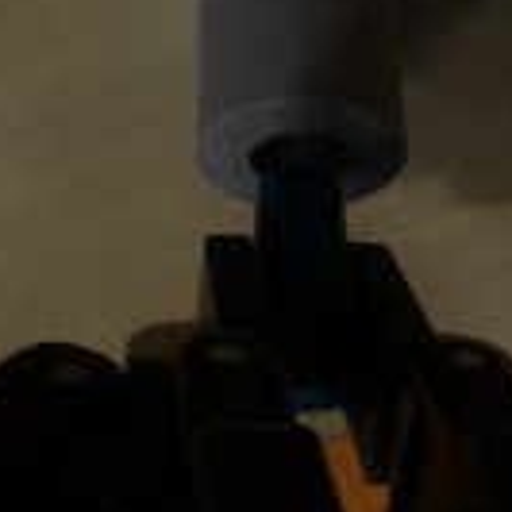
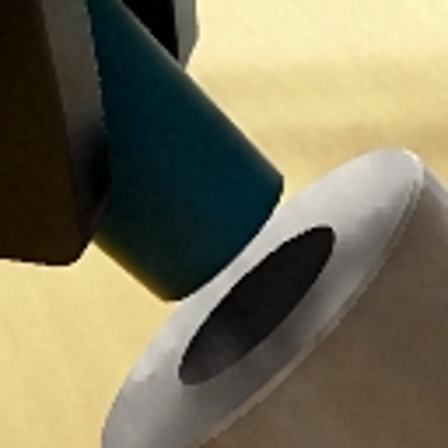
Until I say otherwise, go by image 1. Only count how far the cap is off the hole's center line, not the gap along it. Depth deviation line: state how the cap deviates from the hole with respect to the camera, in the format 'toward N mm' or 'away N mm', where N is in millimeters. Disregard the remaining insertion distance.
toward 2 mm
